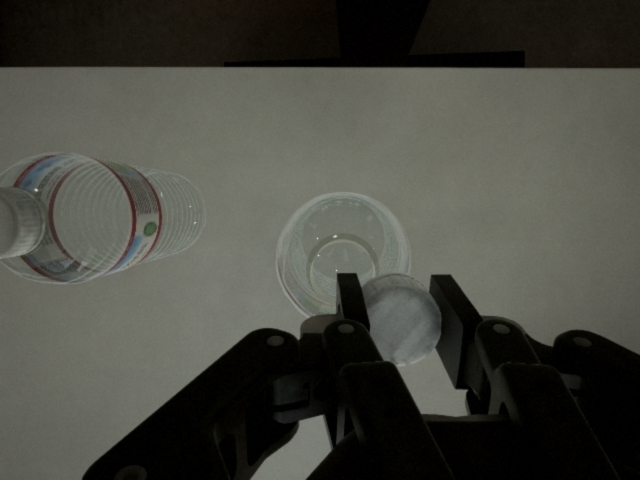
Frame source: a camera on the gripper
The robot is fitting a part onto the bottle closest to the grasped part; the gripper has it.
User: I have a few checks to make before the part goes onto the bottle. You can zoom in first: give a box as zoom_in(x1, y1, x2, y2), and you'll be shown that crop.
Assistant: zoom_in(220, 150, 480, 410)
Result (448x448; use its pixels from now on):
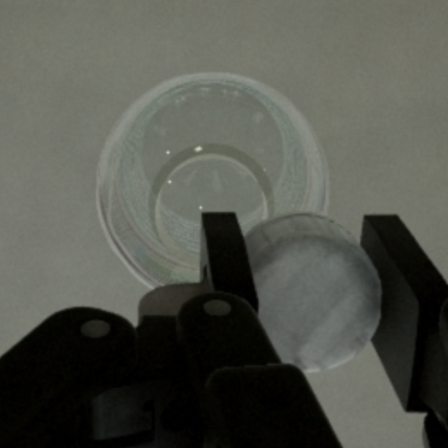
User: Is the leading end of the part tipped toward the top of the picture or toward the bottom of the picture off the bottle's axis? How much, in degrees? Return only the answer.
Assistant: 8° up
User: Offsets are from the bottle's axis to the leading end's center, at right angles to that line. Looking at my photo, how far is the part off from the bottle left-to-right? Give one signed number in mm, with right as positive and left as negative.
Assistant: +17.5 mm
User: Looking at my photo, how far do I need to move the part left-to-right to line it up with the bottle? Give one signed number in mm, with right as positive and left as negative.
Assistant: -17.5 mm
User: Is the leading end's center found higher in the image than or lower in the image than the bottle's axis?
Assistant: Lower
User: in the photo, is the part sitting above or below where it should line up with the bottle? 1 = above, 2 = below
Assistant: 2
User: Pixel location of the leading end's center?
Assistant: (297, 278)
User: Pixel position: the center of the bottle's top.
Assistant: (211, 206)
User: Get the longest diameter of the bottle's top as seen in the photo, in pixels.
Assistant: 128
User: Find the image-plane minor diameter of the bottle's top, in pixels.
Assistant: 125
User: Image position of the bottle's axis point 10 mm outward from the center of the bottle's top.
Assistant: (211, 212)
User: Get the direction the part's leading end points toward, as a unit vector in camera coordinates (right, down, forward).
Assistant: [-0.03, -0.21, 0.98]
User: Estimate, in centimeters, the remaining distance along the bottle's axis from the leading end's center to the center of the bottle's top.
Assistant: Unclear from nearly end-on: about 1.20 to 3.20 cm. A side view would help.
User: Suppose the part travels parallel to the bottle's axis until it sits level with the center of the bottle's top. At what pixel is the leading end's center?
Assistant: (286, 253)
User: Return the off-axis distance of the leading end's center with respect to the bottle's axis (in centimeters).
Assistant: 2.06
